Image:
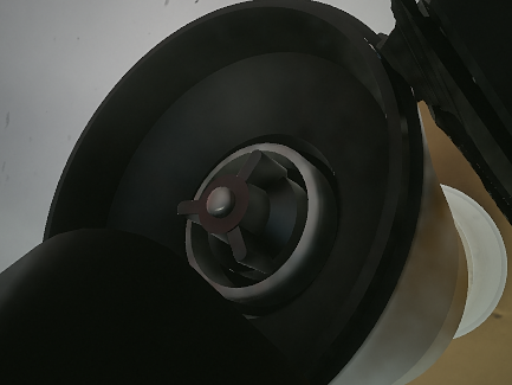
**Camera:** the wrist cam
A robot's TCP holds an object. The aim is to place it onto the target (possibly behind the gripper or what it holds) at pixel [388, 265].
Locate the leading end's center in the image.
[356, 275]

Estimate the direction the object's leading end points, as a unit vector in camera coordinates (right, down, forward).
[0.53, 0.39, 0.75]

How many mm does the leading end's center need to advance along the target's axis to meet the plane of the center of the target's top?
Hard to tell from nearly end-on: probably 9 to 24 mm. A side view would settle it.

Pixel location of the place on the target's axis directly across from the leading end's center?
[372, 268]

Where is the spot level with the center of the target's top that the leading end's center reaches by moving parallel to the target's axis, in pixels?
[375, 271]

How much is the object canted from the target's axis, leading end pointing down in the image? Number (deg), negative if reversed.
15

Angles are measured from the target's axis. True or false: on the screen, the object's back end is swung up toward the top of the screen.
True

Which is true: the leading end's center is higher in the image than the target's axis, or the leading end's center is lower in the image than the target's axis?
Lower

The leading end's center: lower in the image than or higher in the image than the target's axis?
Lower

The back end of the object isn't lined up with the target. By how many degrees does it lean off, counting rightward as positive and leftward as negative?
-11°

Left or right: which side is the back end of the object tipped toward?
Left

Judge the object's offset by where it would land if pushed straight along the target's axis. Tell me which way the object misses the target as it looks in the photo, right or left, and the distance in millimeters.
Left, 3.4 millimeters

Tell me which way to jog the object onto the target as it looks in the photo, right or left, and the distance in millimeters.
Right, 3.4 millimeters
